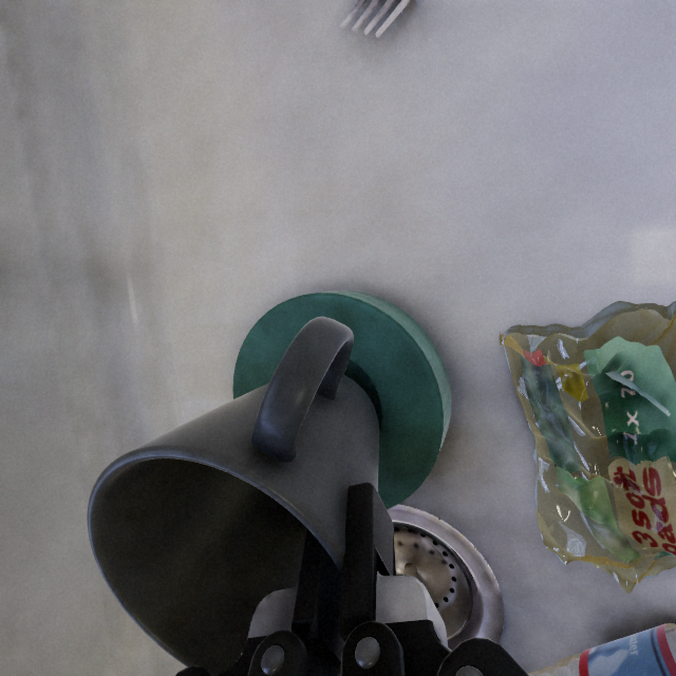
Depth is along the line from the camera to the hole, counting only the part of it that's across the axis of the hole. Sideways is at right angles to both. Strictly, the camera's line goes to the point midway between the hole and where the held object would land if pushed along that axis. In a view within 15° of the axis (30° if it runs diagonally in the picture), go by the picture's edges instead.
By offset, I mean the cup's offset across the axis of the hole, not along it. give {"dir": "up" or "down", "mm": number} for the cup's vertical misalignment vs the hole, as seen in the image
{"dir": "down", "mm": 3.6}
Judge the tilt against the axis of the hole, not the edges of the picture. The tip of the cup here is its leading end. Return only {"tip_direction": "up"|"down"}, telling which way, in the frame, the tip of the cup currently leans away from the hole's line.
{"tip_direction": "up"}
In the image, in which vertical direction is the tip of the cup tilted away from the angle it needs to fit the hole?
Up
